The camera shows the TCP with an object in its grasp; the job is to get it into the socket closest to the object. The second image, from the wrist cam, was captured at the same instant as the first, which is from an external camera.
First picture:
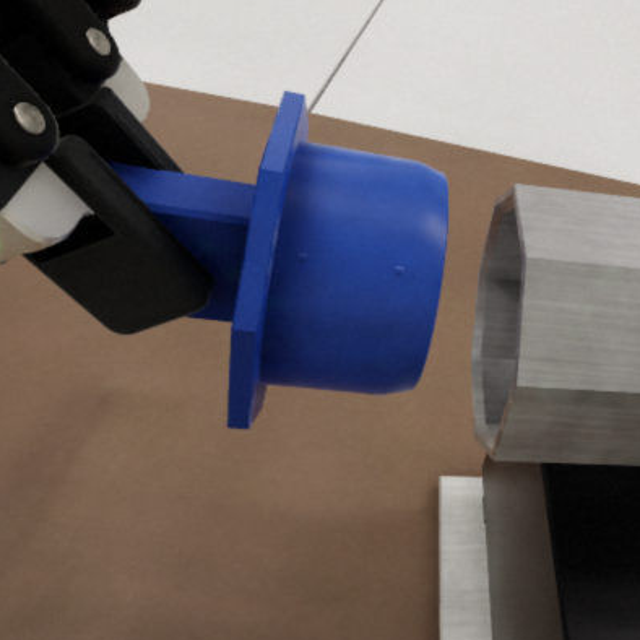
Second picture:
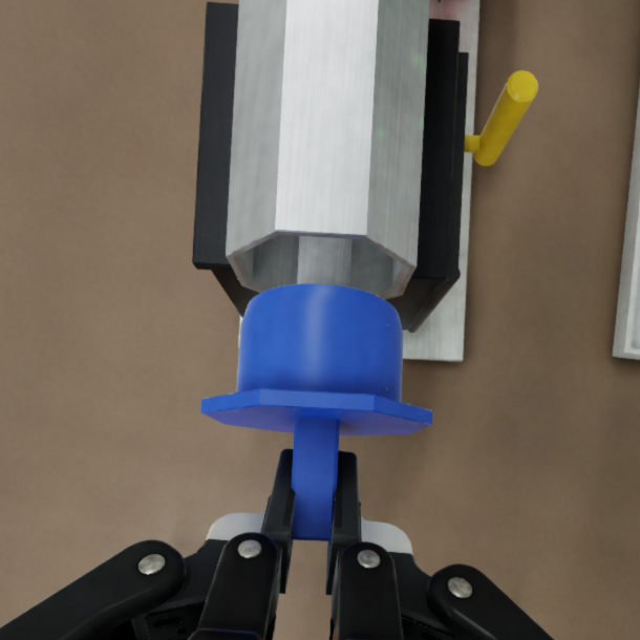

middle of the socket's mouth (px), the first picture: (493, 318)
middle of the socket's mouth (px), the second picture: (321, 277)
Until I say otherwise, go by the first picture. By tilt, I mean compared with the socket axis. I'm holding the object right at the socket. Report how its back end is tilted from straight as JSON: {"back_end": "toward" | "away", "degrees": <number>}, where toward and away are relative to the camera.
{"back_end": "toward", "degrees": 2.8}
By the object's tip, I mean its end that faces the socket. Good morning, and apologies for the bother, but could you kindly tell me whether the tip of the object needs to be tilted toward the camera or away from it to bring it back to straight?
Toward
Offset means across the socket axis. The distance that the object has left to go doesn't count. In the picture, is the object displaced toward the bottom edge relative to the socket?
No
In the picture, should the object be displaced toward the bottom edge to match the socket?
Yes
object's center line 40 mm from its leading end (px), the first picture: (224, 252)
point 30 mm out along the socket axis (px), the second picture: (317, 367)
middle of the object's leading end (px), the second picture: (323, 317)
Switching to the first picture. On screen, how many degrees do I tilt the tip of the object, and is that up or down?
2.7°, up
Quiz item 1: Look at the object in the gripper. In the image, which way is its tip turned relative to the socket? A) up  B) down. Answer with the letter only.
B
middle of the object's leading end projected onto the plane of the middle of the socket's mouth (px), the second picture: (326, 263)
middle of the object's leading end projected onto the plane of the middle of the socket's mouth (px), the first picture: (503, 286)
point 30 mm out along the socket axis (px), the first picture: (357, 307)
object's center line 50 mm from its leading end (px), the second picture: (315, 481)
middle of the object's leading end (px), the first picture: (426, 280)
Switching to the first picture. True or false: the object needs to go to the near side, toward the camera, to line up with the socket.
False
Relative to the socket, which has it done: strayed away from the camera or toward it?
toward
